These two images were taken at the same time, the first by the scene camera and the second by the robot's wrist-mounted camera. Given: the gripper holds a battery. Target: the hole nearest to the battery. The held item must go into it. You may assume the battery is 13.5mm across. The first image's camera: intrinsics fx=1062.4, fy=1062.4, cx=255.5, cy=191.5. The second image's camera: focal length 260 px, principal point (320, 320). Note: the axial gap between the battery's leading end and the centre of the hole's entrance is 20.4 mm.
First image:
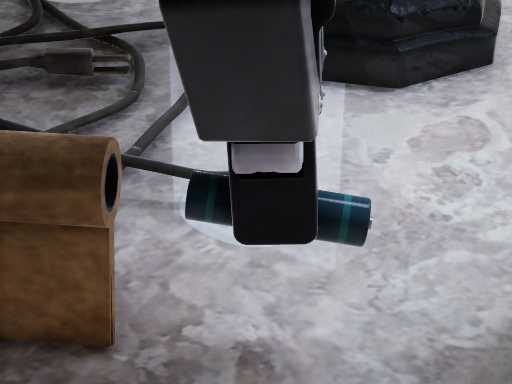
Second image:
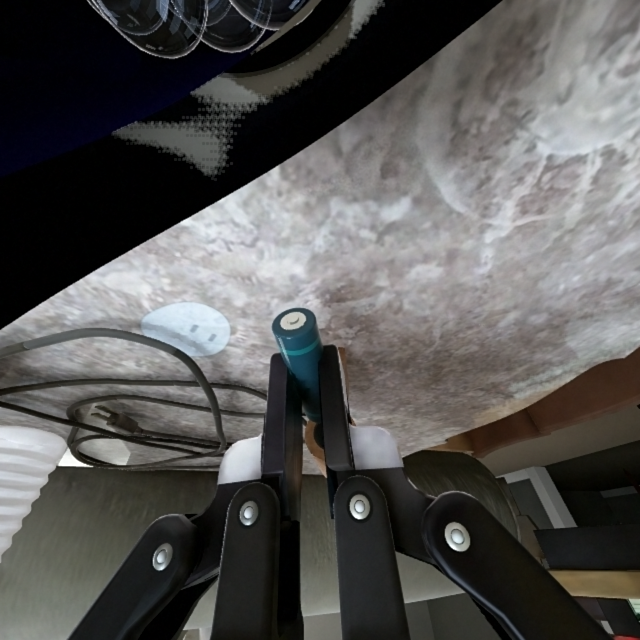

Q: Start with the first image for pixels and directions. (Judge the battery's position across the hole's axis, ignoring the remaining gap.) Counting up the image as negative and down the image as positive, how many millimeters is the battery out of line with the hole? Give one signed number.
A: +2 mm

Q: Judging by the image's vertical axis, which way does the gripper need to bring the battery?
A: Up

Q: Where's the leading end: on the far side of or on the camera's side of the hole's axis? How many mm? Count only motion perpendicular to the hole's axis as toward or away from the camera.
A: 3 mm to the far side

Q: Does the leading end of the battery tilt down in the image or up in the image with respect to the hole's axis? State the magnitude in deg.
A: 5.3° up

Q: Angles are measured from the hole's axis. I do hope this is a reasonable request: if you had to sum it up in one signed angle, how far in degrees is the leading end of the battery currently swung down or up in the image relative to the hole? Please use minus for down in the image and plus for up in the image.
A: +5.3°

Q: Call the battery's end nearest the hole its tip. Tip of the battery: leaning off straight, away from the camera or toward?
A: Toward

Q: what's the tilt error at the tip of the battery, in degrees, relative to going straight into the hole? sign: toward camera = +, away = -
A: +5.0°
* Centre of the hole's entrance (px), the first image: (111, 182)
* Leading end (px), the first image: (187, 194)
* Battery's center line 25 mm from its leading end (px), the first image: (278, 208)
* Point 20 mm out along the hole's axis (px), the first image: (184, 187)
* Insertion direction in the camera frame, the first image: [-0.99, -0.06, 0.09]
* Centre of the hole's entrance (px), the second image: (330, 432)
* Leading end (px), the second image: (320, 408)
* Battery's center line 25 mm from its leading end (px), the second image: (309, 371)
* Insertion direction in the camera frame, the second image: [0.14, 0.66, 0.74]
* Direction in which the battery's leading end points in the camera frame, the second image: [0.17, 0.74, 0.65]
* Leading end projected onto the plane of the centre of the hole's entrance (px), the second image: (326, 426)
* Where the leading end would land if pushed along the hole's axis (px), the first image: (113, 189)

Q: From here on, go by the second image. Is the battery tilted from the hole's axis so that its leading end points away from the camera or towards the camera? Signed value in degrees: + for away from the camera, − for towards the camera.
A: -7.2

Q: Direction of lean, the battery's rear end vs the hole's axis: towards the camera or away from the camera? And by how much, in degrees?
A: 7.2° away
